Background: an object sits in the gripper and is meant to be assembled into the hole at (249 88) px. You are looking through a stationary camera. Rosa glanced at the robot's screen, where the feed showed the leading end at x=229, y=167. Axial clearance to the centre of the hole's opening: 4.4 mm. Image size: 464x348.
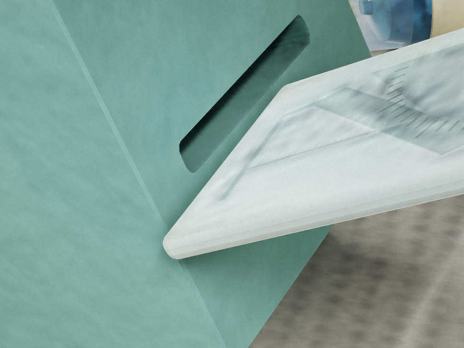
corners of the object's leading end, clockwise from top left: x=280, y=85, x=291, y=102, x=169, y=263, x=156, y=243
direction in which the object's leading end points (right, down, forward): [-0.71, 0.23, 0.67]
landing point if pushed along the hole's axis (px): x=216, y=169
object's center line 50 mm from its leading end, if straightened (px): x=387, y=144
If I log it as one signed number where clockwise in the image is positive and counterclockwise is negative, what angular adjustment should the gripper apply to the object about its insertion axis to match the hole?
2°
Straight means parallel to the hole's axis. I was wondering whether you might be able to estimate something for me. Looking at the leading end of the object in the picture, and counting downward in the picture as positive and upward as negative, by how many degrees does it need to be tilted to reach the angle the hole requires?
-5°
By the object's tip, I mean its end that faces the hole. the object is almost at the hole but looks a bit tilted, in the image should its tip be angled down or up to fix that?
its tip should be angled up.
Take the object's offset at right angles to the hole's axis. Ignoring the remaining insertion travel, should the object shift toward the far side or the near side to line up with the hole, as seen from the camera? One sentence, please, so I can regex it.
It should shift toward the far side.
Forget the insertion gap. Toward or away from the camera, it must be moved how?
Away from the camera
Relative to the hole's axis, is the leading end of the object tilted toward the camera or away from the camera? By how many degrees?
away, 3°
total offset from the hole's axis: 31.3 mm
